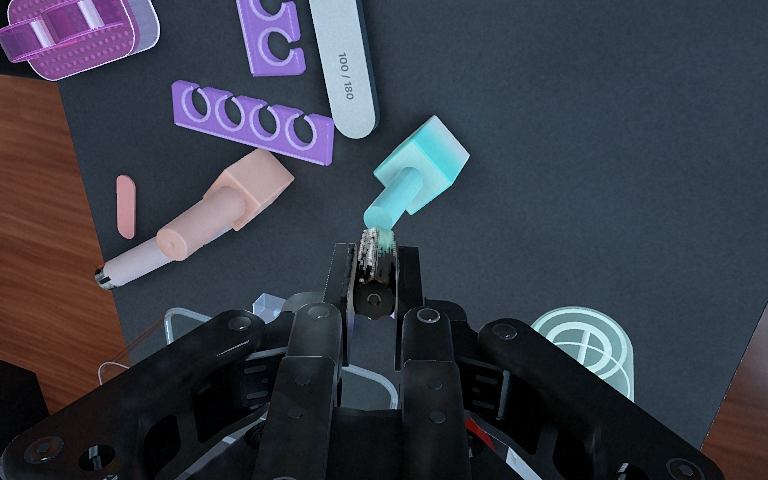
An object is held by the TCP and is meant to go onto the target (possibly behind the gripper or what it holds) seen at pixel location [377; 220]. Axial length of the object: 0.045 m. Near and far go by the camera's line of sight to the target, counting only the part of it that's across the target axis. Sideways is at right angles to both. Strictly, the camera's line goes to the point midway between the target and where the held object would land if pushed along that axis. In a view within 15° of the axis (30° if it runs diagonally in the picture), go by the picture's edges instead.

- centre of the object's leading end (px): (377, 244)
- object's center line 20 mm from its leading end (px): (376, 266)
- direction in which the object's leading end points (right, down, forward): [0.02, -0.36, 0.93]
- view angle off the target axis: 34°
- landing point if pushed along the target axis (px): (385, 234)
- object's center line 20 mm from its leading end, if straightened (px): (357, 272)

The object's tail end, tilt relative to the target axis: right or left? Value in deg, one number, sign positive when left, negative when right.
-11

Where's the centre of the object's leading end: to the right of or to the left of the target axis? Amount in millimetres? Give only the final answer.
6 mm right

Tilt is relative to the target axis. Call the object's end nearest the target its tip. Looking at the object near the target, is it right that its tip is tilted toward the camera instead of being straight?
No

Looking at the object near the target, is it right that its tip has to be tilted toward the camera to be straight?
Yes

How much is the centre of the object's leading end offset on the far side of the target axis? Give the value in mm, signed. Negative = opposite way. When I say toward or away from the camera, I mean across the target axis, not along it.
3
